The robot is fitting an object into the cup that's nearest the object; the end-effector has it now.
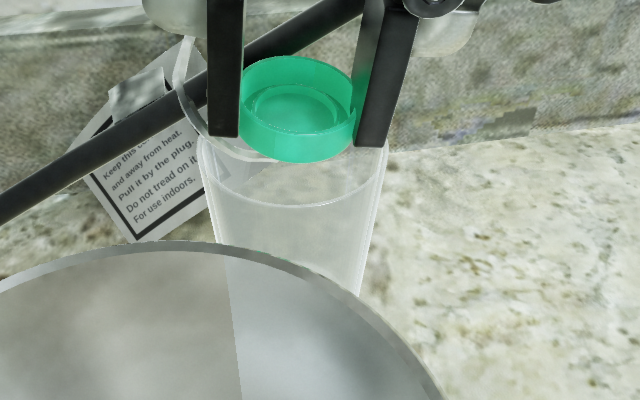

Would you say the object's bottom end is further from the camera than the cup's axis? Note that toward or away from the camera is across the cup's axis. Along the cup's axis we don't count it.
No
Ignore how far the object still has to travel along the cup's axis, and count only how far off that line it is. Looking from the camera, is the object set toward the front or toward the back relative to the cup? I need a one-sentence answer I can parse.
It is set toward the front.
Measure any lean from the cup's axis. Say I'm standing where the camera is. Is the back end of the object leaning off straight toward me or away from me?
Toward
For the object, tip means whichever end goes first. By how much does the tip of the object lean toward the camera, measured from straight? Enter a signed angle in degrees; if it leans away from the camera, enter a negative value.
-4°
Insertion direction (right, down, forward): [-0.03, 0.72, 0.69]
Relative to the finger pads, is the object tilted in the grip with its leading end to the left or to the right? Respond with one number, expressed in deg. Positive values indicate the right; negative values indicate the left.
0
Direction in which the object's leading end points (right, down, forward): [-0.13, 0.67, 0.73]
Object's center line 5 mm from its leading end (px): [296, 106]
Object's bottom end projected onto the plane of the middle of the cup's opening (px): [294, 166]
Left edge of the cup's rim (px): [201, 141]
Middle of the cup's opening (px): [293, 141]
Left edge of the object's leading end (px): [233, 117]
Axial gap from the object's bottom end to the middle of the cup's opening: 14.3 mm
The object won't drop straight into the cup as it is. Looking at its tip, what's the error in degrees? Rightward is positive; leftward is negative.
-6°
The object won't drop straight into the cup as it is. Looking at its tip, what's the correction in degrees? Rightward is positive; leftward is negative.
+6°
